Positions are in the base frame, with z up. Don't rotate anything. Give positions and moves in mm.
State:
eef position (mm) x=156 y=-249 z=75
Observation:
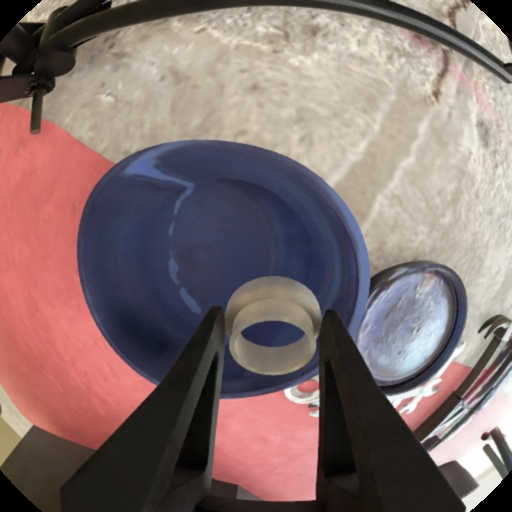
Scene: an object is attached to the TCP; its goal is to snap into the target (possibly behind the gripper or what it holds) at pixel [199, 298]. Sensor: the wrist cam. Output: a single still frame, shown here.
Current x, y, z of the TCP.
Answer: x=156 y=-249 z=75
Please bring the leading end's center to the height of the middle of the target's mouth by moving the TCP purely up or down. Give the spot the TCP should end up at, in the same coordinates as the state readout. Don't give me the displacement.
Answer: x=156 y=-249 z=70
